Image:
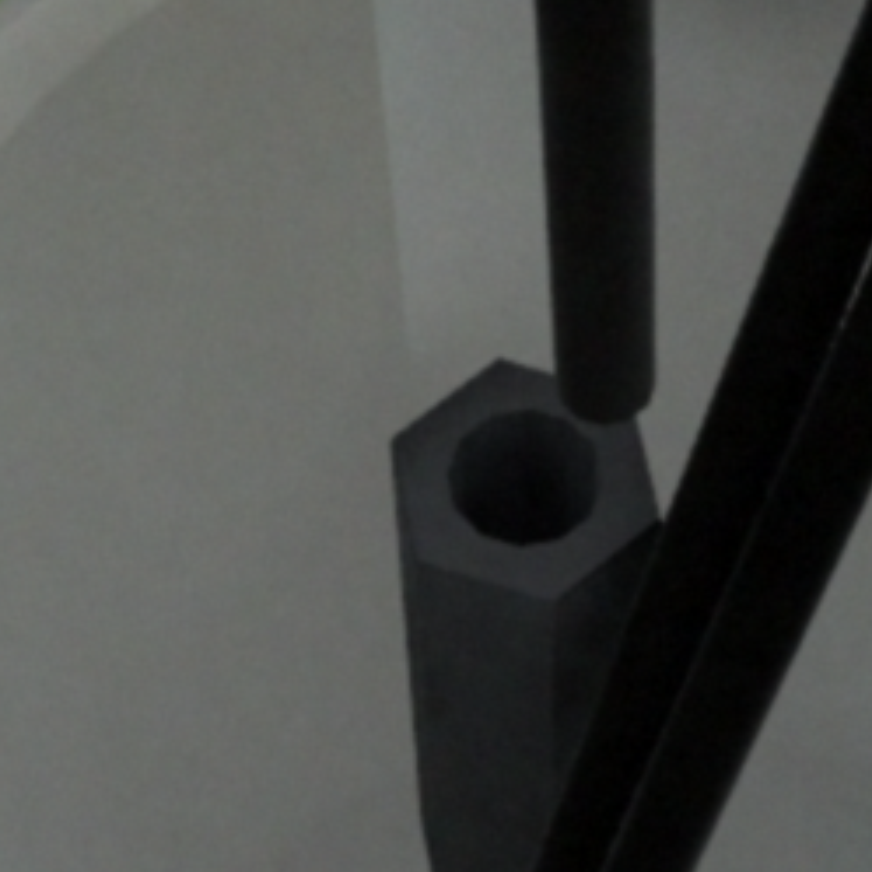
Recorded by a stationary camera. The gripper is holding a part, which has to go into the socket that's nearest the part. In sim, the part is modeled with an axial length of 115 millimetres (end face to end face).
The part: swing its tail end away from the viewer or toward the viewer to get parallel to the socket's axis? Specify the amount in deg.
Away, 1°

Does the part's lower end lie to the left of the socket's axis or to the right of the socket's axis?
Right

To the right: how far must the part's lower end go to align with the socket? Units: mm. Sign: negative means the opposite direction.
-3.6

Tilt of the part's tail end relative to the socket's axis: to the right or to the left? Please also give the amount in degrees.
Left, 2°

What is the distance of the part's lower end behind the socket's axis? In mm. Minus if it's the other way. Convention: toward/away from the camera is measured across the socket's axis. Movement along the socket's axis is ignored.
-6.9

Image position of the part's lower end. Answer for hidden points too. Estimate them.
[605, 381]

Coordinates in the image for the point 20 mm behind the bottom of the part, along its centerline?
[597, 118]

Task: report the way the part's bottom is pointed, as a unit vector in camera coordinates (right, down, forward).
[0.04, 0.51, 0.86]

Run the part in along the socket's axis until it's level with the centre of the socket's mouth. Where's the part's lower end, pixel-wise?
[600, 605]
